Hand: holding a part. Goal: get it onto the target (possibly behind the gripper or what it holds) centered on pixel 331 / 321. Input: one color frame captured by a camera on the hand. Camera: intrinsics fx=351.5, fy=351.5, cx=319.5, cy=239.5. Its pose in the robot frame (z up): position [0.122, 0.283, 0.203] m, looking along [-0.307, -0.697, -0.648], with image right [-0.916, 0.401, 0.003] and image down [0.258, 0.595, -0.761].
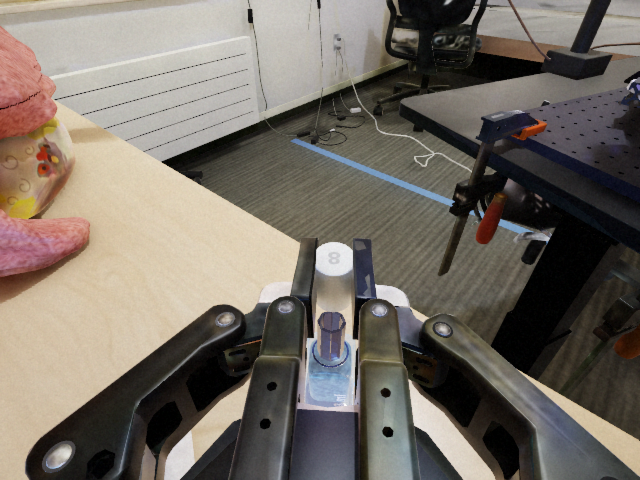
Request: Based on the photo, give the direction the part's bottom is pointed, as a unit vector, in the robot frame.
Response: [-0.08, -0.14, -0.99]

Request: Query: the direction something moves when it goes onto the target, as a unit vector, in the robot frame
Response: [0.00, 0.00, -1.00]

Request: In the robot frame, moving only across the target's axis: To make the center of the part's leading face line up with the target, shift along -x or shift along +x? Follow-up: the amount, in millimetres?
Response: 1.8 mm +x

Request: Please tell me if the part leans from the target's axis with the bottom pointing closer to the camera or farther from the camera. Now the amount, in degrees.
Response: 10° farther

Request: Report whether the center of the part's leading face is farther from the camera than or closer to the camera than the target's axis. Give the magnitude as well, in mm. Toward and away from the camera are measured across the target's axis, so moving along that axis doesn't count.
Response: 3.3 mm farther

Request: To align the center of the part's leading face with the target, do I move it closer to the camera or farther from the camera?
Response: Closer

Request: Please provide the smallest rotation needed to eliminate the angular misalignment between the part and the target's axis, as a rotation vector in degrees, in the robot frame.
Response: [8, -5, 0]

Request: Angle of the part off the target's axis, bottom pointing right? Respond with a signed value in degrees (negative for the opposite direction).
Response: 1

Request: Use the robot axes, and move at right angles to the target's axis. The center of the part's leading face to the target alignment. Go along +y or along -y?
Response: +y

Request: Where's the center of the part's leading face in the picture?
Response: [333, 294]

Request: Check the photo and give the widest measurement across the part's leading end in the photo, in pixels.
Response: 39

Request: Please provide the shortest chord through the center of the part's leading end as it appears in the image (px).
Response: 34

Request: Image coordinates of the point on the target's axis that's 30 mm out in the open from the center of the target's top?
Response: [333, 277]

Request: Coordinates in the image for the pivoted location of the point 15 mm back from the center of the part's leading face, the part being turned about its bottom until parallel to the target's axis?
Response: [334, 271]

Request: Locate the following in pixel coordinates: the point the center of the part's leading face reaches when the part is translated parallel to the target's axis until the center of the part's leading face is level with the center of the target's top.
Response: [332, 315]
